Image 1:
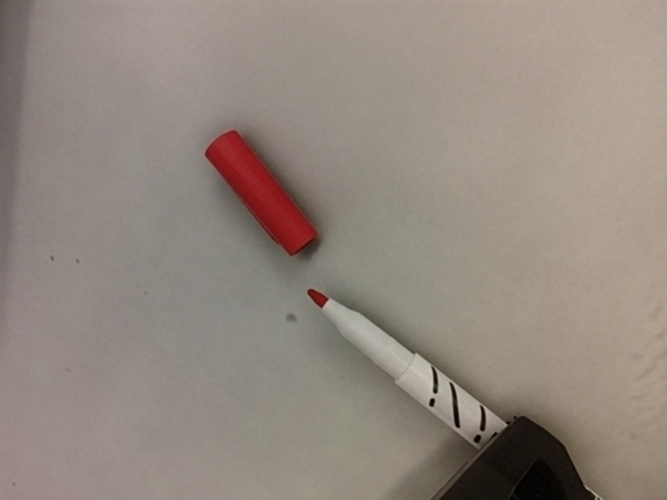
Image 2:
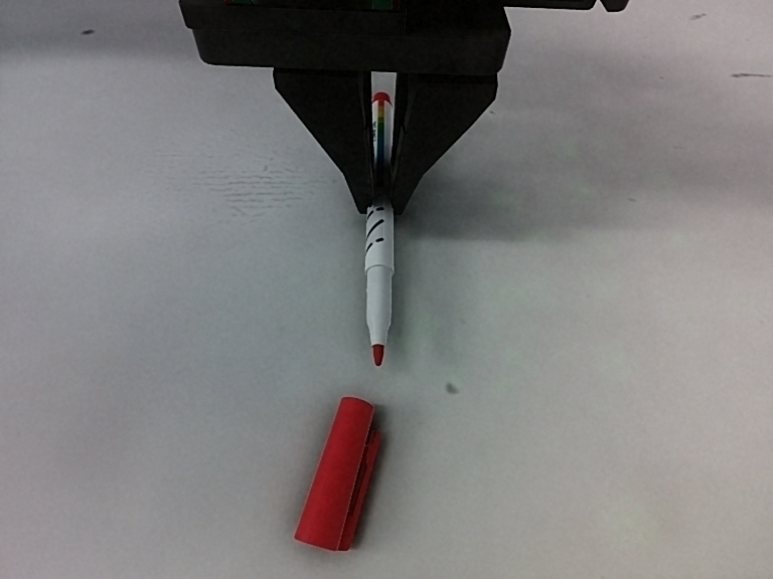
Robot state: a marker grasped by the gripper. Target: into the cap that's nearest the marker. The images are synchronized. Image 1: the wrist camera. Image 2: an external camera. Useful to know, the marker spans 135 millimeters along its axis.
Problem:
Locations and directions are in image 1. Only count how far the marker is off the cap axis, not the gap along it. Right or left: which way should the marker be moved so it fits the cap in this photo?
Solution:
right
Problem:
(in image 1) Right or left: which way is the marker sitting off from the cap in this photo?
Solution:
left
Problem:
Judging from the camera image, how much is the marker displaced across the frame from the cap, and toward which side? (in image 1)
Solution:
7.6 mm toward the left
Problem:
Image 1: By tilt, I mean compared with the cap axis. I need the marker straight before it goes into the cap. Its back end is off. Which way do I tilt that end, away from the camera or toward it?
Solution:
Away from the camera.
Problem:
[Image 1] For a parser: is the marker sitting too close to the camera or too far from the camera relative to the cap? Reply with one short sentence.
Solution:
It is too close to the camera.
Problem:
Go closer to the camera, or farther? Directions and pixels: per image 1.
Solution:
Farther.
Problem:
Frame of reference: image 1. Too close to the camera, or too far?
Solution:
Too close.
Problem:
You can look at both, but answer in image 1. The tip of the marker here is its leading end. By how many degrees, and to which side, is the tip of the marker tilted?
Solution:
12.1° to the left
